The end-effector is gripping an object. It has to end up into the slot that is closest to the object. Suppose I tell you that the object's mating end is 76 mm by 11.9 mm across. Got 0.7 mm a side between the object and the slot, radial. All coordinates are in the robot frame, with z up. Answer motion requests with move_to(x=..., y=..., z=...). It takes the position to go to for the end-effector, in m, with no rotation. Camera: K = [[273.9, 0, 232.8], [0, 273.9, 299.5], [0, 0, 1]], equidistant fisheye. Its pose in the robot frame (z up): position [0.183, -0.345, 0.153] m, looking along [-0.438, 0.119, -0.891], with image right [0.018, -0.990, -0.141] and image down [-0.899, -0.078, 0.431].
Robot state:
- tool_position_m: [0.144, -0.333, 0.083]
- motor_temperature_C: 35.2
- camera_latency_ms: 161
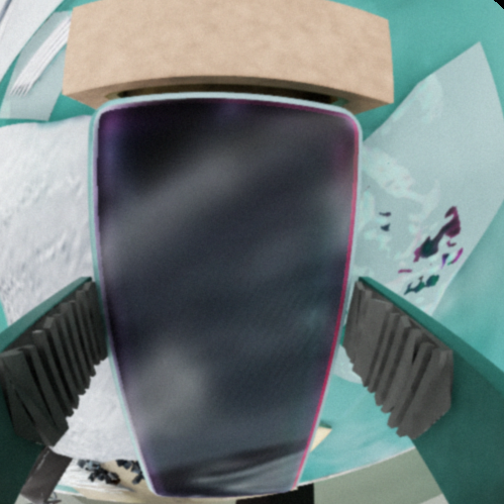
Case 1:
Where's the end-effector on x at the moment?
0.144 m
